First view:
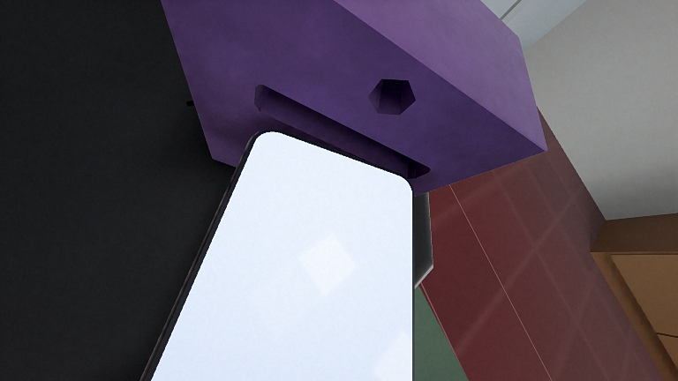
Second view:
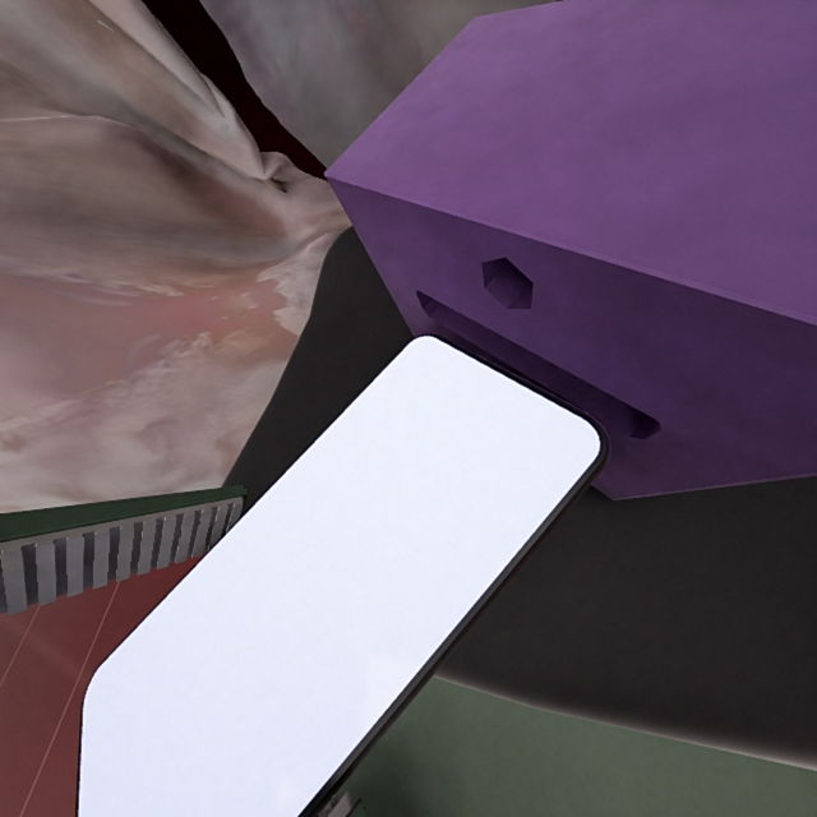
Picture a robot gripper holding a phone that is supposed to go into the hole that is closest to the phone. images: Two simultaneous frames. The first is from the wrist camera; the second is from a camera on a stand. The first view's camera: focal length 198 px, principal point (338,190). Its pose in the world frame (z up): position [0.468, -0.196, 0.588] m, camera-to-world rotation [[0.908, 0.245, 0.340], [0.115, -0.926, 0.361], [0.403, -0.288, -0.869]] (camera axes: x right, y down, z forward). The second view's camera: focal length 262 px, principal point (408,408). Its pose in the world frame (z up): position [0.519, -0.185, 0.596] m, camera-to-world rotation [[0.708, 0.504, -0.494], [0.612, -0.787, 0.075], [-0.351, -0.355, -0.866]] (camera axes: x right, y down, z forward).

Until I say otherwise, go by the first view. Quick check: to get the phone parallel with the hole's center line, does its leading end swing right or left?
Right

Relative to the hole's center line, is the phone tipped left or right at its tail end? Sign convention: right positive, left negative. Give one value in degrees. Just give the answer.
2

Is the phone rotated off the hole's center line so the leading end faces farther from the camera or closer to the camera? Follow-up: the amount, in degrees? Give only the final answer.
2° farther

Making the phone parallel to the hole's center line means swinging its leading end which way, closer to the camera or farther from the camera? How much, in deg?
2° closer

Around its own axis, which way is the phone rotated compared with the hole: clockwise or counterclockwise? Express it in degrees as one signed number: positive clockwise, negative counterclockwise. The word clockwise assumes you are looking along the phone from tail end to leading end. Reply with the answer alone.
-5

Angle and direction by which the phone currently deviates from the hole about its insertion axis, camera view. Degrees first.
5° counterclockwise

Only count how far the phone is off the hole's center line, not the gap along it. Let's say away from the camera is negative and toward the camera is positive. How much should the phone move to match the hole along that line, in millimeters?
+6.9 mm

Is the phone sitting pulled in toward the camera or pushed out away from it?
Pushed out away from the camera, 6.9 mm.
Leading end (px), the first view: (342,155)
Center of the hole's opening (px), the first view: (350,141)
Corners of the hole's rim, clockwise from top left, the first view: (255,80), (433,170), (410,180), (253,109)
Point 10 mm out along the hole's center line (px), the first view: (345,163)
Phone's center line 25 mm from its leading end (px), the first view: (331,210)
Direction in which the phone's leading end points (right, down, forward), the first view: [0.16, -0.89, 0.43]
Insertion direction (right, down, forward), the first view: [0.20, -0.90, 0.39]
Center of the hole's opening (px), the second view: (507,352)
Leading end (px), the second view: (502,372)
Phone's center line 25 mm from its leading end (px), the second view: (449,431)
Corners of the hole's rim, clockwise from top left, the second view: (413,287), (668,426), (638,442), (425,315)
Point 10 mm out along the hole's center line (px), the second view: (484,378)
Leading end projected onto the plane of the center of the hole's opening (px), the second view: (508,365)
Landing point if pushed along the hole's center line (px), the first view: (343,150)
